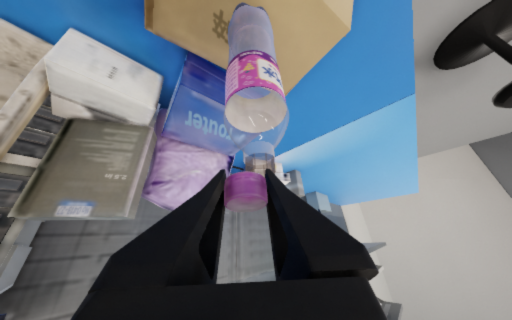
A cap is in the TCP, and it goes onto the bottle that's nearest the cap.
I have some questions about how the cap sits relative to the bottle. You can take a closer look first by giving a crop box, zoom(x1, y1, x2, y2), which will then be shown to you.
zoom(170, 150, 280, 260)
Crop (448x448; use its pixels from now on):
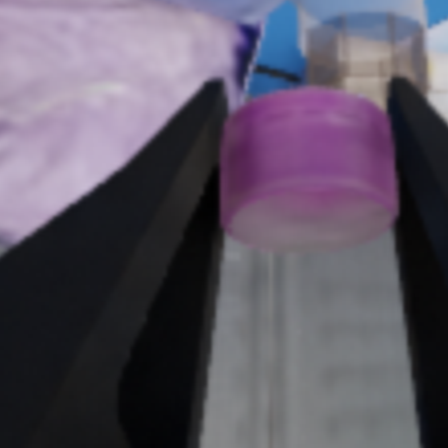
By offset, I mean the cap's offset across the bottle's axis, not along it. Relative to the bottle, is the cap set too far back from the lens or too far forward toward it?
Too far forward toward the lens, 6 mm.
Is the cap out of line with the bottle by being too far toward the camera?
Yes
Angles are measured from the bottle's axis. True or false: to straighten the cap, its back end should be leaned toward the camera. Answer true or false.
false
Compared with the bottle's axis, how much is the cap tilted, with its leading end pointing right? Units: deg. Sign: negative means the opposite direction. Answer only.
-1
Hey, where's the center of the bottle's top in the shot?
(368, 98)
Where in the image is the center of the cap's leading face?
(307, 133)
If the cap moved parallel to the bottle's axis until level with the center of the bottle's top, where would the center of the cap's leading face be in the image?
(306, 88)
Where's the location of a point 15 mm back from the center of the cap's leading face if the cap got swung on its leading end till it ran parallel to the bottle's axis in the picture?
(309, 218)
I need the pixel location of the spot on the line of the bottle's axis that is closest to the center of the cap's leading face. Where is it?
(371, 140)
